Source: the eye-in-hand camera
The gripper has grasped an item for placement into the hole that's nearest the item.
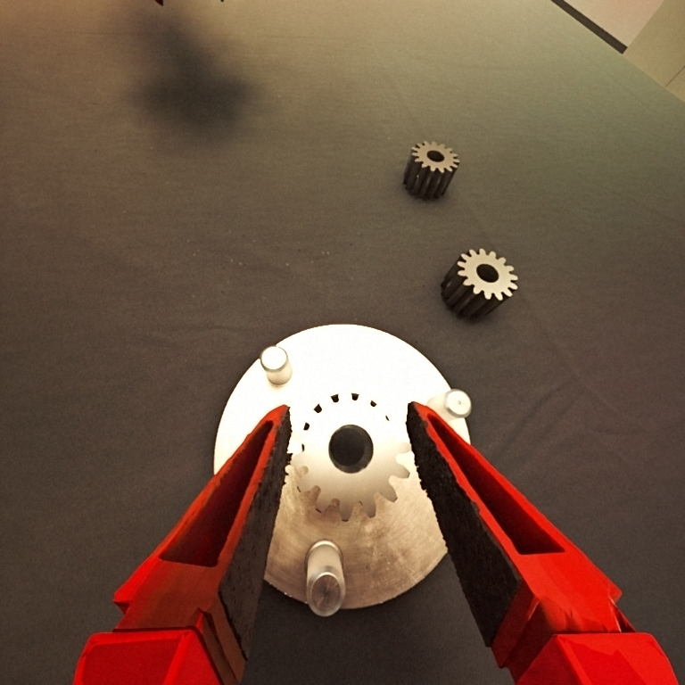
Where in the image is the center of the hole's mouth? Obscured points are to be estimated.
(348, 439)
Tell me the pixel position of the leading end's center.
(347, 446)
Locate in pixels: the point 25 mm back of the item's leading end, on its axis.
(350, 447)
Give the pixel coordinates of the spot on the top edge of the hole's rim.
(348, 392)
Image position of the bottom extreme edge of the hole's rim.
(349, 493)
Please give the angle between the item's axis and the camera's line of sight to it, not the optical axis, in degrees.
3 deg
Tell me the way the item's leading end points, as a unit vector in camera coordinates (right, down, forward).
[-0.03, 0.37, 0.93]
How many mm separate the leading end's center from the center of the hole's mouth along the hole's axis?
Hard to tell from nearly end-on: roughly 13 to 29 mm. A side view would settle it.
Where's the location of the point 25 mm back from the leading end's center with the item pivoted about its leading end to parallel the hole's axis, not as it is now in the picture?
(355, 446)
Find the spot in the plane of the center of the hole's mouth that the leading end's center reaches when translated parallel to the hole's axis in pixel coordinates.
(341, 446)
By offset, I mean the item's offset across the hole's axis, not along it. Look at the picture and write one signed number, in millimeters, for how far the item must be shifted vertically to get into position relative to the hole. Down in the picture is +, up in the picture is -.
-3.9 mm
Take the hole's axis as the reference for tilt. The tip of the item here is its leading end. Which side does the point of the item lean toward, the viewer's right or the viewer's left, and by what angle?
The viewer's right, 4°
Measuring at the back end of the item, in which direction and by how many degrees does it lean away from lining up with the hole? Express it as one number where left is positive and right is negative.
+4°
